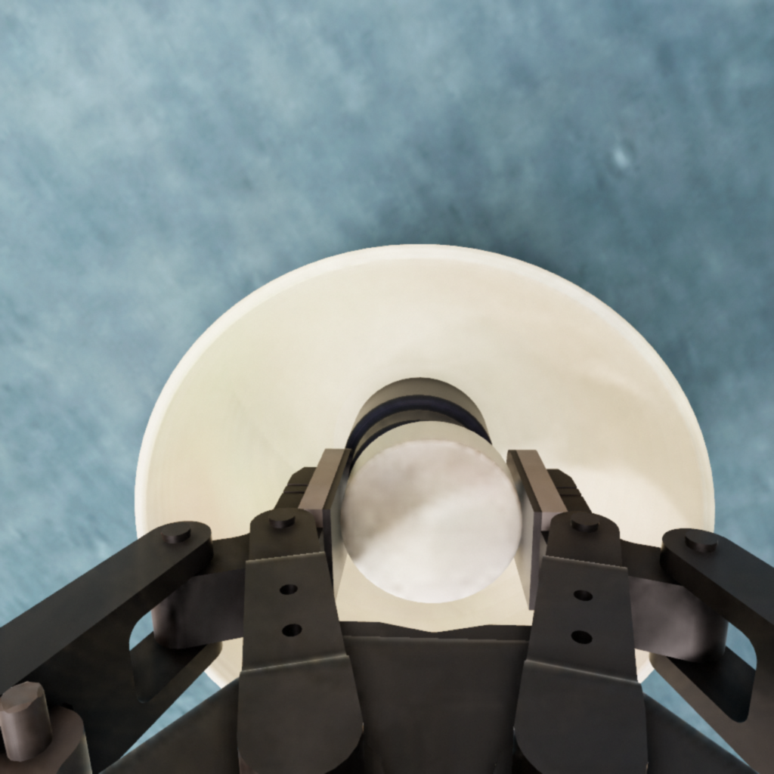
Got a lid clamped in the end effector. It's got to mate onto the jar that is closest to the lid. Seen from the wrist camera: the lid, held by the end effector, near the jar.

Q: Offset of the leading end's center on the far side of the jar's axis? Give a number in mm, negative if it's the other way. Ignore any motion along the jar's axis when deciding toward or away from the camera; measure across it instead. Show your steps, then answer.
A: Leading end at (430, 499), jar at (418, 490)
Gap along the axis ≈ 1.9 mm
Pushed straight on, it lands at (430, 496)
Its miss has a component of 5.4 px to the far side
Scale that way ≈ 3.8 px/mm
Offset = 5.4 / 3.8 = 1.4 mm
So: 1.4
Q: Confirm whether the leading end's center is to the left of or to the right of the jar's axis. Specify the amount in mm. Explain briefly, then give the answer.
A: Leading end at (430, 499), jar at (418, 490)
Gap along the axis ≈ 1.9 mm
Pushed straight on, it lands at (430, 496)
Its miss has a component of 12.0 px right
Scale that way ≈ 4.17 px/mm
Offset = 12.0 / 4.17 = 2.9 mm
So: right, 2.9 mm
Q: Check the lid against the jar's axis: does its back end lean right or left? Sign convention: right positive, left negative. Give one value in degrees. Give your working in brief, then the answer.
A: Leading end at (430, 499)
10 mm back along its center line: (430, 519)
If it were straight, that would be at (430, 520)
The difference has a component of 0.2 px right
At about 4.51 px/mm, that's 0.2 / 4.51 = 0.0 mm
Its back end leans asin(0.0 / 10) = 0° that way
So: 0
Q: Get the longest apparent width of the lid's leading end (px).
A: 169 px
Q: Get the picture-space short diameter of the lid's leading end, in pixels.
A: 153 px
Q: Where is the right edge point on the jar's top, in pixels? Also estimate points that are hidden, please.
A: (489, 491)
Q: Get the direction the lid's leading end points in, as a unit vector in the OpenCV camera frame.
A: [0.06, -0.27, 0.96]
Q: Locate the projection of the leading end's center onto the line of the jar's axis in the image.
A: (417, 494)
